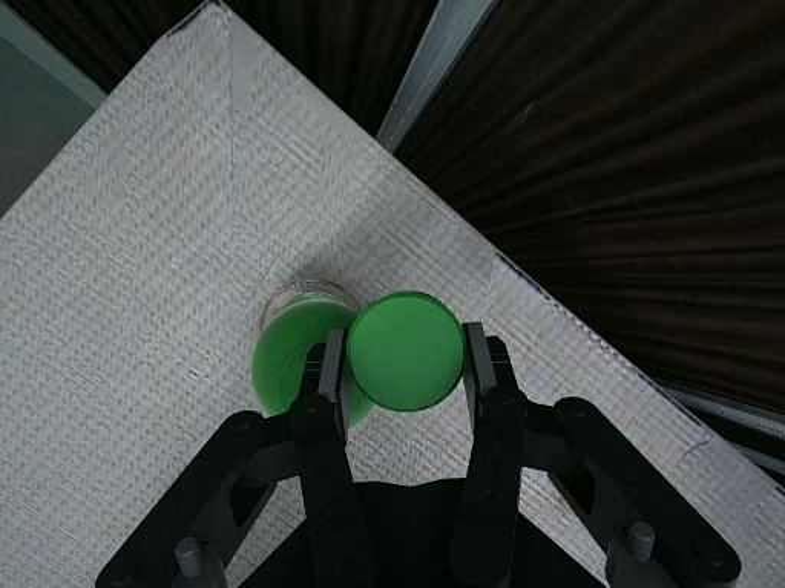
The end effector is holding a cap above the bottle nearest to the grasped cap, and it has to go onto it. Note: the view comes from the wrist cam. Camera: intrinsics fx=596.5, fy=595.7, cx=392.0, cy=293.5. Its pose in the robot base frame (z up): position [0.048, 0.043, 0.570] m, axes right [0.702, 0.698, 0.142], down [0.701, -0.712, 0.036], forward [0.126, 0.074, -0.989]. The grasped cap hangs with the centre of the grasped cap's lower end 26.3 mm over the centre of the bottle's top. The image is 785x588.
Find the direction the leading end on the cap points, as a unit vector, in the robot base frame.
[0.11, 0.13, -0.99]
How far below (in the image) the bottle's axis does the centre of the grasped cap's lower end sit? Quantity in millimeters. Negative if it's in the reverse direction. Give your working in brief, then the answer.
Leading end at (406, 345), bottle at (322, 389)
Gap along the axis ≈ 26.3 mm
Pushed straight on, it lands at (395, 337)
Its miss has a component of 49.8 px up in the image
Scale that way ≈ 2.5 px/mm
Offset = 49.8 / 2.5 = 19.9 mm
=> -19.9
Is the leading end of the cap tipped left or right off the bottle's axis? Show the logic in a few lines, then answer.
Leading end at (406, 345)
10 mm back along its center line: (406, 349)
If it were straight, that would be at (411, 349)
The difference has a component of 4.8 px left
At about 2.9 px/mm, that's 4.8 / 2.9 = 1.7 mm
Its tail end leans asin(1.7 / 10) = 10° that way, so its leading end points right
=> Right
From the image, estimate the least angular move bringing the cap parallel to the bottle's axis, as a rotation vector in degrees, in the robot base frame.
[-7, 6, 0]
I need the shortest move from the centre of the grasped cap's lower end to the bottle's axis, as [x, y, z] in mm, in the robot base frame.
[-6.6, -34.7, 0.0]
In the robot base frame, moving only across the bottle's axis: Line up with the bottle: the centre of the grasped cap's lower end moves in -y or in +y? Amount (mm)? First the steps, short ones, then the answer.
Move right ≈ -29.1 mm, along [0.71, 0.70, 0.00]
Move down in the image ≈ 19.9 mm, along [0.70, -0.71, 0.00]
y: -29.1 × 0.7 + 19.9 × -0.71 = -34.5 mm
=> 34.5 mm -y
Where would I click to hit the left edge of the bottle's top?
(279, 390)
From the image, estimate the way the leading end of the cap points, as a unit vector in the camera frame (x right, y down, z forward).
[0.02, -0.05, 1.00]
